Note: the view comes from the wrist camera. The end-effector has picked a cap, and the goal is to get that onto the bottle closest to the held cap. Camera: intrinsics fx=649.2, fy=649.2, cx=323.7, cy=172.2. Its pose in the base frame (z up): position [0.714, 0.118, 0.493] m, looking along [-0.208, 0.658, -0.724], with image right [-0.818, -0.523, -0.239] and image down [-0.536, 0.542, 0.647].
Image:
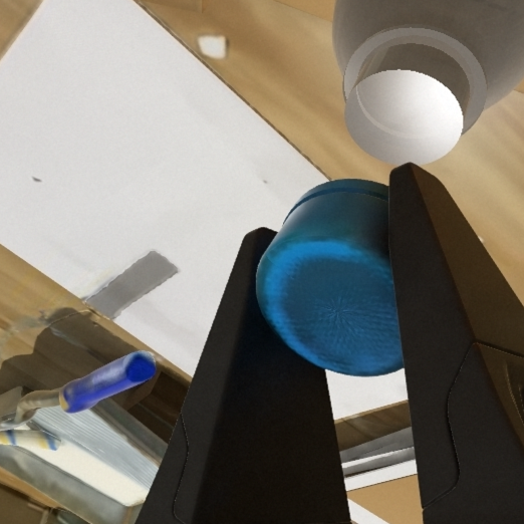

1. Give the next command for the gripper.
Swing the cap's rear end 7° right and 9° farther from the camera, pivoting on its leading end. Shift the cap 4.4 mm closer to the camera. Then slide it straight on.
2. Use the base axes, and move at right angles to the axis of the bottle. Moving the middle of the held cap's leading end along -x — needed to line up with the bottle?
No
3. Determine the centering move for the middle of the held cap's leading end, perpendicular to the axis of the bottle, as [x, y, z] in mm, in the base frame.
[1.6, -4.1, 0.0]
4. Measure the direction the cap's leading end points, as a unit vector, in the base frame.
[-0.18, 0.09, -0.98]
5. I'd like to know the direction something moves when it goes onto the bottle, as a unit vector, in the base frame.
[0.00, 0.00, -1.00]
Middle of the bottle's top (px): [402, 120]
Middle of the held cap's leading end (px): [366, 253]
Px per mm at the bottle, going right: 4.6
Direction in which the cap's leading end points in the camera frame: [0.33, -0.49, 0.81]
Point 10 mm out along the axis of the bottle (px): [394, 149]
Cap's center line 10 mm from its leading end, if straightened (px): [355, 296]
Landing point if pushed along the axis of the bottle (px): [396, 135]
